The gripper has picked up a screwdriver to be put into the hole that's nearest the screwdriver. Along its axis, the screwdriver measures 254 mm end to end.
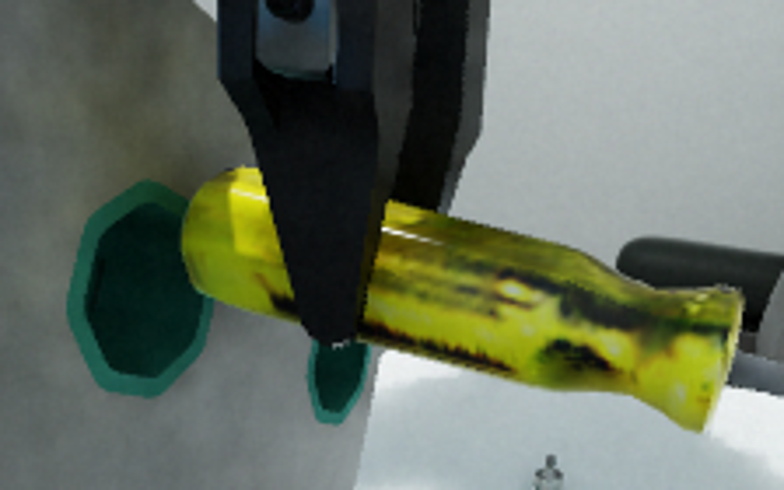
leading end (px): (211, 229)
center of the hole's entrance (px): (152, 292)
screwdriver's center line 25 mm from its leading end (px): (356, 269)
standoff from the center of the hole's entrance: 2.7 mm
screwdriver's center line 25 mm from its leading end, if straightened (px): (359, 252)
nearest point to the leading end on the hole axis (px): (168, 295)
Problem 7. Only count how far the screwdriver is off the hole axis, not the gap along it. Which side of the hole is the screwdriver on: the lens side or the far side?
the far side
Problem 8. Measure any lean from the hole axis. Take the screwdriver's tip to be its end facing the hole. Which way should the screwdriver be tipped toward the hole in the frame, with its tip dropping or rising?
dropping
